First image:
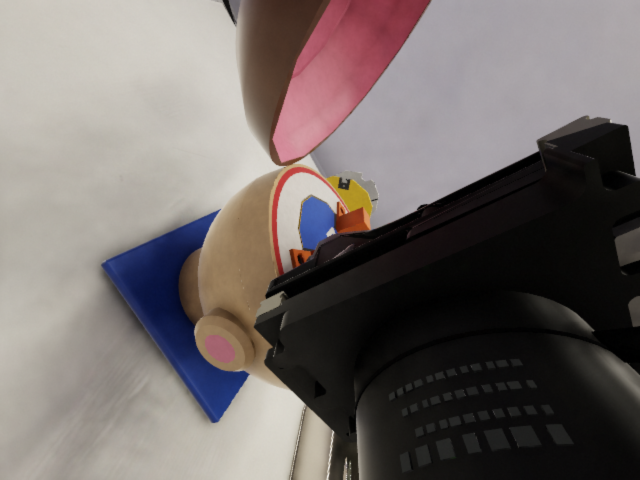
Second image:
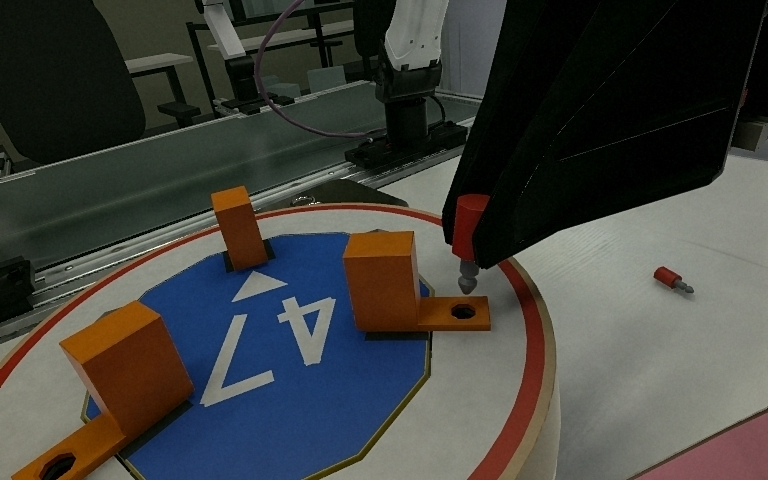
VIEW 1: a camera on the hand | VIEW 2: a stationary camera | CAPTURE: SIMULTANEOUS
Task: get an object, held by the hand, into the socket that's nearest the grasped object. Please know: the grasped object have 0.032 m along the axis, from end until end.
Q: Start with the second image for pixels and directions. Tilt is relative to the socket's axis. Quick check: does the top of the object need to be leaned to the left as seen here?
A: Yes.

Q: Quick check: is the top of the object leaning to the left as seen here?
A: No.

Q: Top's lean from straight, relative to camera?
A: 3° away from the camera.

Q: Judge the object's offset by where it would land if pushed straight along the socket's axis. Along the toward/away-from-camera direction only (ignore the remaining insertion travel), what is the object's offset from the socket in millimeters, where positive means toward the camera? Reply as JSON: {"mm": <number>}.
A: {"mm": -2.6}
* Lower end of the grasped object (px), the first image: (307, 261)
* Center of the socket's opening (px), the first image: (301, 259)
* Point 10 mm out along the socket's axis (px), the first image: (314, 255)
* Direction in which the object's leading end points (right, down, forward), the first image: [-0.78, 0.28, 0.56]
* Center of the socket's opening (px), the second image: (463, 309)
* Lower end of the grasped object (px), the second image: (466, 293)
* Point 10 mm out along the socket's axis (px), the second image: (462, 283)
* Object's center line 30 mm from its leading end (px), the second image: (478, 206)
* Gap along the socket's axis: 4.5 mm
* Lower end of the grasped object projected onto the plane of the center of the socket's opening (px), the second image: (466, 304)
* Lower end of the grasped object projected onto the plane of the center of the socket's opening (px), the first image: (301, 263)

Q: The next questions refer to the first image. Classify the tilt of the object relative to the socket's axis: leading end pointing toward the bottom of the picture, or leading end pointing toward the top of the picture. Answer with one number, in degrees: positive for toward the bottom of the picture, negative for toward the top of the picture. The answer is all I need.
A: -1

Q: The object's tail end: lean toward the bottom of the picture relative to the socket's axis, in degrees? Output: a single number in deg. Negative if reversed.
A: 1

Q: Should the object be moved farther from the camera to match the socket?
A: Yes

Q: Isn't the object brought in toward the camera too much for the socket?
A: Yes
